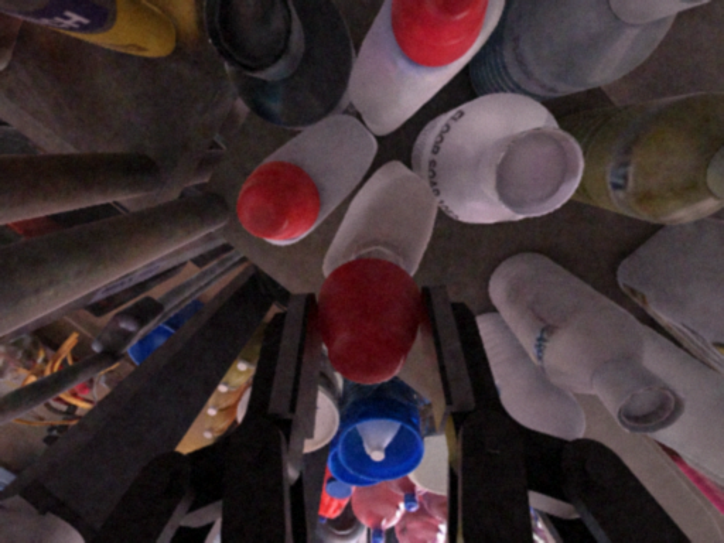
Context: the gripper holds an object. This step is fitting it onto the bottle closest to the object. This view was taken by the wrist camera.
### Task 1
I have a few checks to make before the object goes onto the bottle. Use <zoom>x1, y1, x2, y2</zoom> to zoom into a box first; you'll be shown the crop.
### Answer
<zoom>240, 180, 480, 420</zoom>
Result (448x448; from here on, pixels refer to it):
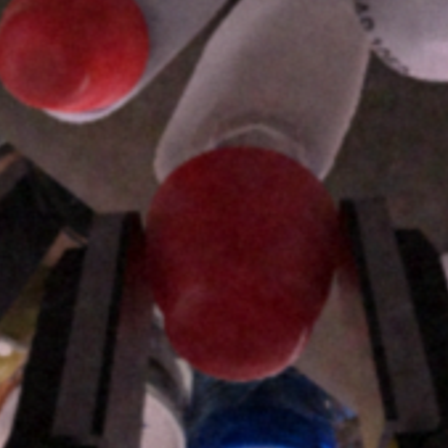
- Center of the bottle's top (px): [254, 178]
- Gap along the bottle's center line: 40 mm
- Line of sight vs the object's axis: 27.7°
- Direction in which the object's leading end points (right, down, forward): [0.05, -0.37, 0.93]

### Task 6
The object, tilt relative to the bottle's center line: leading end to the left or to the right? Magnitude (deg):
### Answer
Left, 0.3°
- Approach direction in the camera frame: [0.05, -0.37, 0.93]

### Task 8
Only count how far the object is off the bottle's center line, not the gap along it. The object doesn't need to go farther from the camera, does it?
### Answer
Yes, it does.
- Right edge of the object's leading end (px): [340, 240]

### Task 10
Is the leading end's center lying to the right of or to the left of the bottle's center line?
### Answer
Left
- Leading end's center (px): [242, 235]
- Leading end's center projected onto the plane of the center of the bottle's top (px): [247, 158]
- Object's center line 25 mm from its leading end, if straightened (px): [236, 316]
